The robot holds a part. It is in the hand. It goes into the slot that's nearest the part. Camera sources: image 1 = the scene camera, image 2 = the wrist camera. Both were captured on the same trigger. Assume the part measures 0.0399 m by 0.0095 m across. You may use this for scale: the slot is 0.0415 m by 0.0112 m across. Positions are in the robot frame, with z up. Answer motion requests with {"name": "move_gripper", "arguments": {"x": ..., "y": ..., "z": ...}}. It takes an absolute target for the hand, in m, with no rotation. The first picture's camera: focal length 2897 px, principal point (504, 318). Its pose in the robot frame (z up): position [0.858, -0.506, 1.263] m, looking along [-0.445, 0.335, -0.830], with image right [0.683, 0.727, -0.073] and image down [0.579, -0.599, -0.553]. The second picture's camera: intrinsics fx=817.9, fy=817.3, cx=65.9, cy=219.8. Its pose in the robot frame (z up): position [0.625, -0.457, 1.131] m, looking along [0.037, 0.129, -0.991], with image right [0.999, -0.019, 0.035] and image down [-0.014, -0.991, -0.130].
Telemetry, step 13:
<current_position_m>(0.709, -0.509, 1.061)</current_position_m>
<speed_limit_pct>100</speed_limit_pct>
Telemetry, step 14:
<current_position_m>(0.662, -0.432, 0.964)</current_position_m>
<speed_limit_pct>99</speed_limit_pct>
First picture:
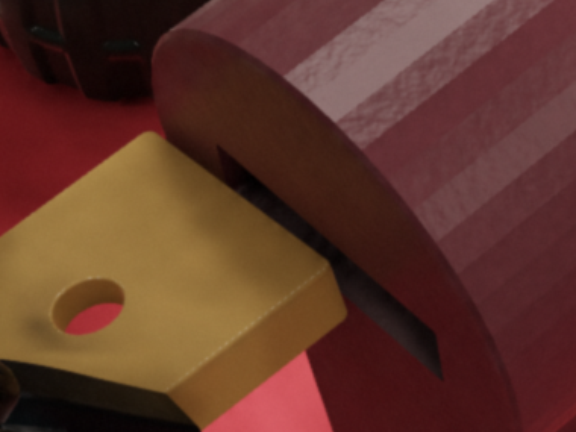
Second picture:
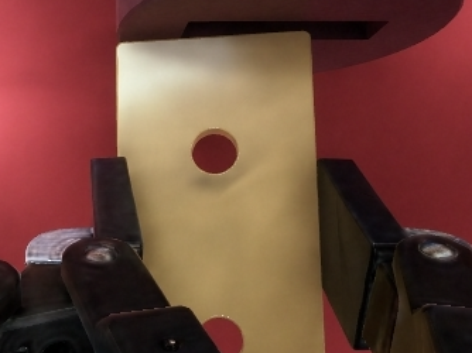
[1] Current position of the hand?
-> (0.662, -0.432, 0.964)
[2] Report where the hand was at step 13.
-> (0.709, -0.509, 1.061)
